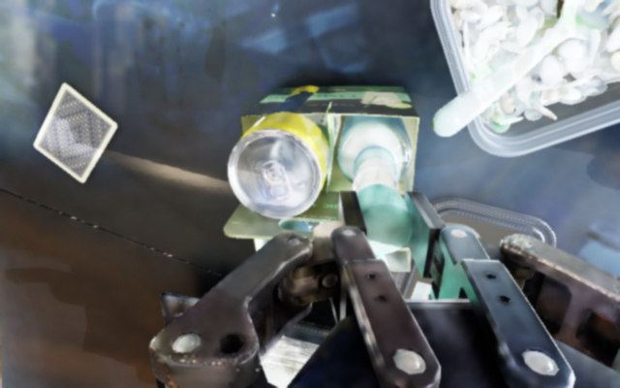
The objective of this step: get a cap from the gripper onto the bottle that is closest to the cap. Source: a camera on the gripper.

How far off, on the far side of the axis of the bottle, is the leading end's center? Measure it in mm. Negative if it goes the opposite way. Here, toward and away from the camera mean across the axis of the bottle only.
-0.3
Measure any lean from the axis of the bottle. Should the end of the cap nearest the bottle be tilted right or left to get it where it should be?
right
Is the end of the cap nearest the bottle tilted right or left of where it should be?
left
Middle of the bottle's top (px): (376, 199)
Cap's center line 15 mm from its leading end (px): (381, 223)
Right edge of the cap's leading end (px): (402, 205)
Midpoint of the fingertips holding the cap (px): (377, 210)
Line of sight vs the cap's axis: 28°
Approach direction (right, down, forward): [0.14, -0.42, 0.90]
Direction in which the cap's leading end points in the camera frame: [0.00, -0.42, 0.91]
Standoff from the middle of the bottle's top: 10.6 mm
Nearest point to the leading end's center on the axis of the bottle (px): (376, 208)
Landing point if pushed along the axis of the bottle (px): (375, 198)
